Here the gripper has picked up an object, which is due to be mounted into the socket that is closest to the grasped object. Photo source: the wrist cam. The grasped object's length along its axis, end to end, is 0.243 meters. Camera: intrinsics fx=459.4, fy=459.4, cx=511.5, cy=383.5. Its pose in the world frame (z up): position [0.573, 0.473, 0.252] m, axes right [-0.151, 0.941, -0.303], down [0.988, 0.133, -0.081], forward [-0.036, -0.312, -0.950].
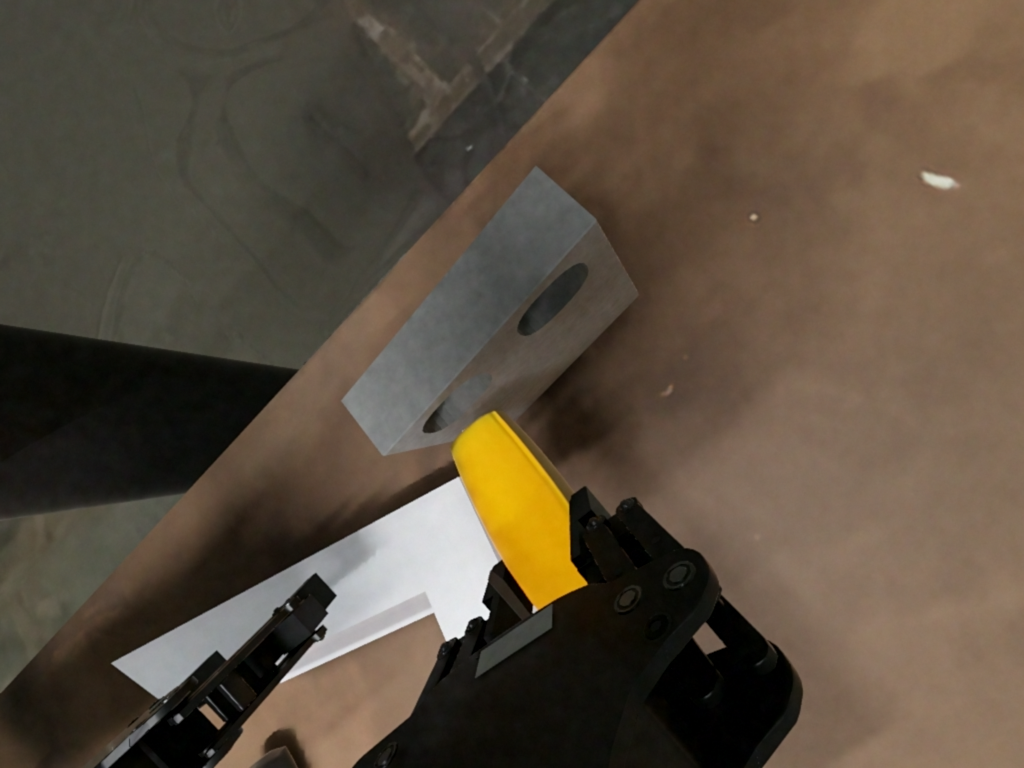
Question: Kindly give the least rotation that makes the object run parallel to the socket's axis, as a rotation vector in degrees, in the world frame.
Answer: [-8, 6, 4]
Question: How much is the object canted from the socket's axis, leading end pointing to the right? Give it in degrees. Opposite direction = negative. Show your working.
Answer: Leading end at (474,426)
50 mm back along its center line: (549,542)
If it were straight, that would be at (564,531)
The difference has a component of 17.2 px to the left
At about 2.95 px/mm, that's 17.2 / 2.95 = 5.8 mm
Its back end leans asin(5.8 / 50) = 7° that way, so its leading end points to the right
Final answer: 7
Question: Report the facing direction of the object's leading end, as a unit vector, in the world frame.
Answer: [-0.66, -0.73, -0.17]
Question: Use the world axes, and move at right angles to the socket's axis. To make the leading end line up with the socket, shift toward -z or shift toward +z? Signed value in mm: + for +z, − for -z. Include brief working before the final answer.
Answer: Move to the right ≈ 0.6 mm, along [-0.75, 0.59, -0.29]
Move away from the viewer ≈ -5.4 mm, along [0.23, -0.18, -0.96]
z: 0.6 × -0.29 + -5.4 × -0.96 = 5.0 mm
Final answer: 5.0
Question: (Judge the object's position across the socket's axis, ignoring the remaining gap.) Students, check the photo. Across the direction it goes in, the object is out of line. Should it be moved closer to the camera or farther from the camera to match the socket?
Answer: Closer
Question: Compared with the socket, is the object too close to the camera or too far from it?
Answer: Too far
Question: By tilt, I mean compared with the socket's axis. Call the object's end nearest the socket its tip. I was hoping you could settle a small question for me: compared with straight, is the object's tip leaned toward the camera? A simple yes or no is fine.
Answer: No
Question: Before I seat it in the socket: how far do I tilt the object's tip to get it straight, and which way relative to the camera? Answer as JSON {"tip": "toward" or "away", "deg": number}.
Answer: {"tip": "toward", "deg": 8}
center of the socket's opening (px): (458,404)
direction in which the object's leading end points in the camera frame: [-0.53, -0.74, 0.41]
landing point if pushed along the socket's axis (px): (459,408)
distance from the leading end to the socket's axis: 5.4 mm
